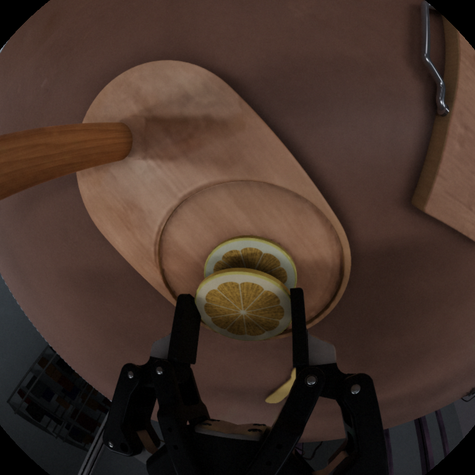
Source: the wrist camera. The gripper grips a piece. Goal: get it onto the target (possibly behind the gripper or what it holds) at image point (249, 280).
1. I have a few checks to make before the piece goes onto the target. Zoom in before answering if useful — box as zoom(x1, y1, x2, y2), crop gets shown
zoom(180, 210, 340, 370)
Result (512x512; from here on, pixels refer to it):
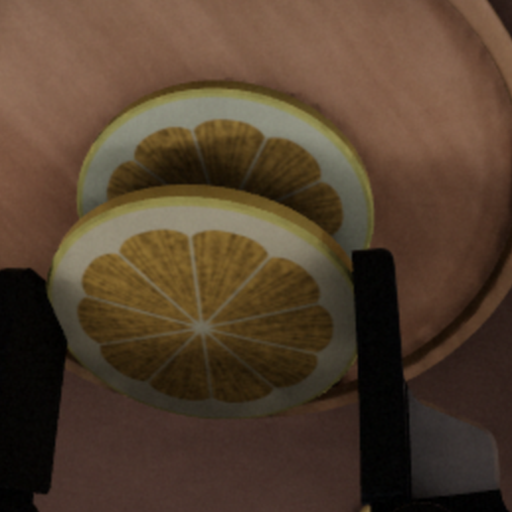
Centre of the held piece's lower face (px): (205, 311)
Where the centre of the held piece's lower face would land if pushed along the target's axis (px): (215, 259)
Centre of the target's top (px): (222, 225)
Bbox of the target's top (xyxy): [77, 91, 374, 328]
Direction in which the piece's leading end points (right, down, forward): [0.16, -0.46, 0.88]

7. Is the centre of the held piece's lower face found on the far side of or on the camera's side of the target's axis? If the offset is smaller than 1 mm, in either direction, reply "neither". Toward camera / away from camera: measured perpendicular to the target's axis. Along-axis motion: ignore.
Far side
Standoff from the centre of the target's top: 14.6 mm
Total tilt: 0°
